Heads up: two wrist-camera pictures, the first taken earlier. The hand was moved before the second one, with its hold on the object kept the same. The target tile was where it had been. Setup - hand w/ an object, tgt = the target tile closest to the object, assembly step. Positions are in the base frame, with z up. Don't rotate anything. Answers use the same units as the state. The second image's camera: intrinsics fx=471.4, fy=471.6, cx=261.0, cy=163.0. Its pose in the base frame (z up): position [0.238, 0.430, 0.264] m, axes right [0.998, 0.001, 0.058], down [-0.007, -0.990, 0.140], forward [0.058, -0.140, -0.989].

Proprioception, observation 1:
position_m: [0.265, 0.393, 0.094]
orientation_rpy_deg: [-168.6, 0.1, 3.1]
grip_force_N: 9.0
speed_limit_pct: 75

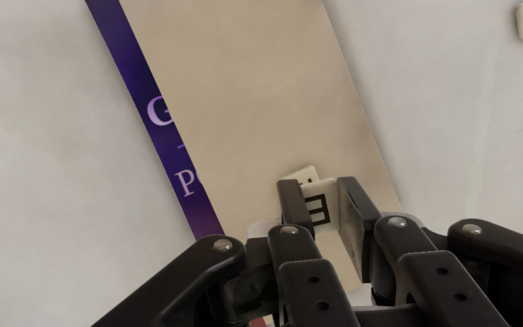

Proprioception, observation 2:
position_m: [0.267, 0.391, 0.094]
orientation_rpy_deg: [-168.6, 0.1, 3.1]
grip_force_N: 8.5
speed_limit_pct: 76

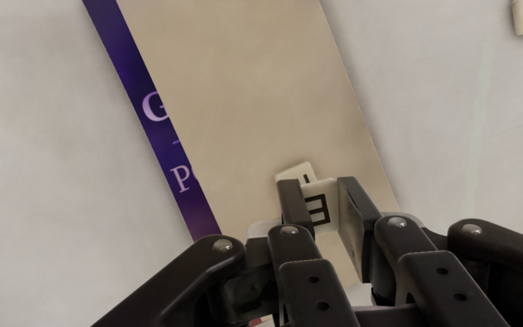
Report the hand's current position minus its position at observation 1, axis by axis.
[0.002, -0.002, 0.000]
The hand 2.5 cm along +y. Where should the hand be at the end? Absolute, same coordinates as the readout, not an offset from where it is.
[0.267, 0.416, 0.094]
